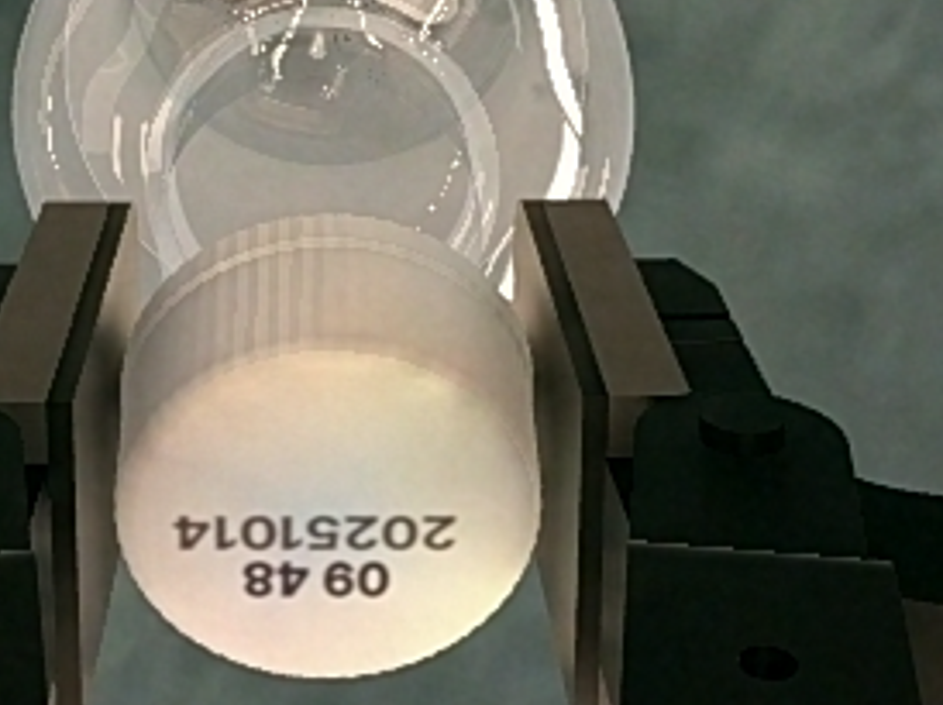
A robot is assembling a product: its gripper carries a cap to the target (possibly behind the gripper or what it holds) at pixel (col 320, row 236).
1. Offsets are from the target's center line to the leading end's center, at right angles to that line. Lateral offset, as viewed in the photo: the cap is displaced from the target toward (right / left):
Right

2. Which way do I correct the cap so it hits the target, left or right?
left

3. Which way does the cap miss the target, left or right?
right

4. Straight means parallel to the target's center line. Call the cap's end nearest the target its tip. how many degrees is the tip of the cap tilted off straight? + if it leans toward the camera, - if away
+17°

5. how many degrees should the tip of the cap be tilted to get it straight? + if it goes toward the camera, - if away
-17°

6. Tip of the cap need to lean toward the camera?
No

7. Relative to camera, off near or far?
Far

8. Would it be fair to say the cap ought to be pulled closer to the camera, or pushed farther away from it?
pulled

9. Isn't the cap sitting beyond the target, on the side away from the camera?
Yes
